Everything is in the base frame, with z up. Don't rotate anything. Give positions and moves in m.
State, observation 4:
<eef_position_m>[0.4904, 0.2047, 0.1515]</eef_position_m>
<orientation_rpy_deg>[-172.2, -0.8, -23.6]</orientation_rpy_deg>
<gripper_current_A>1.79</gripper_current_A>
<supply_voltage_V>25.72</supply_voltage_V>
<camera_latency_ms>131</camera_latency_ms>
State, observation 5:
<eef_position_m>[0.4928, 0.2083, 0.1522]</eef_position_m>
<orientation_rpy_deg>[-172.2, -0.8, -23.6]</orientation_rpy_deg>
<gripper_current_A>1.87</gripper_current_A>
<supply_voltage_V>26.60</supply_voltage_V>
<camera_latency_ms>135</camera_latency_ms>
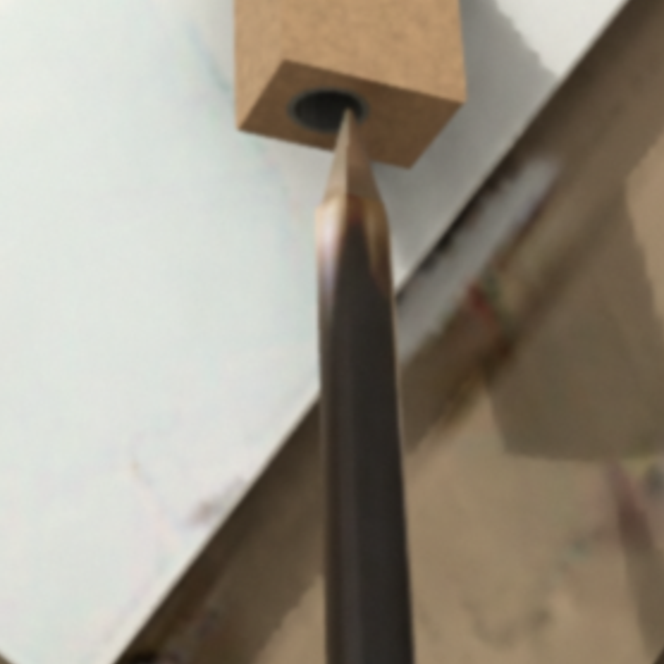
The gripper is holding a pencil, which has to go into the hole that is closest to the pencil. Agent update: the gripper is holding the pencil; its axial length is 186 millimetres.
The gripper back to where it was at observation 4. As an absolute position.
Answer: [0.4904, 0.2047, 0.1515]
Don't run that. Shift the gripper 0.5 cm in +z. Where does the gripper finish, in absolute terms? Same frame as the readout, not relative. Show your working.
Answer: Now at [0.4928, 0.2083, 0.1522]
Move by [0.0000, 0.0000, 0.0050]
x: 0.4928 + 0.0000 = 0.4928
y: 0.2083 + 0.0000 = 0.2083
z: 0.1522 + 0.0050 = 0.1572
So: [0.4928, 0.2083, 0.1572]
